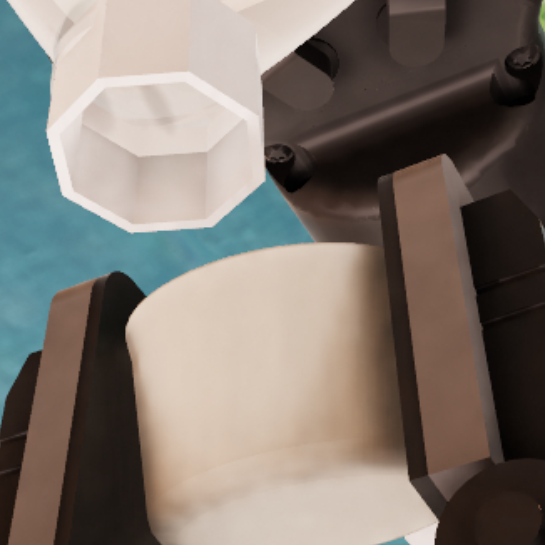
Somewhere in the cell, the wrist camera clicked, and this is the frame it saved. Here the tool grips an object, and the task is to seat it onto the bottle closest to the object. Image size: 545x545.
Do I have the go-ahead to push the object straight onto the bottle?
Not yet. Swing the object's rear end 7° to the left and 16° toward the viewer, pivoting on its leading end. Shift the object 13.8 mm to the left and 2.4 mm away from the viewer. Then push it straight on.
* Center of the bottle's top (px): [158, 157]
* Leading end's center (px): [283, 316]
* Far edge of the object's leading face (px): [271, 376]
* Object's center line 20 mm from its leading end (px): [314, 507]
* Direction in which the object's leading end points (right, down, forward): [-0.15, -0.86, 0.49]
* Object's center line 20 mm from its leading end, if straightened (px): [290, 482]
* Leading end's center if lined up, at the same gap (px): [148, 331]
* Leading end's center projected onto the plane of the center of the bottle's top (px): [276, 143]
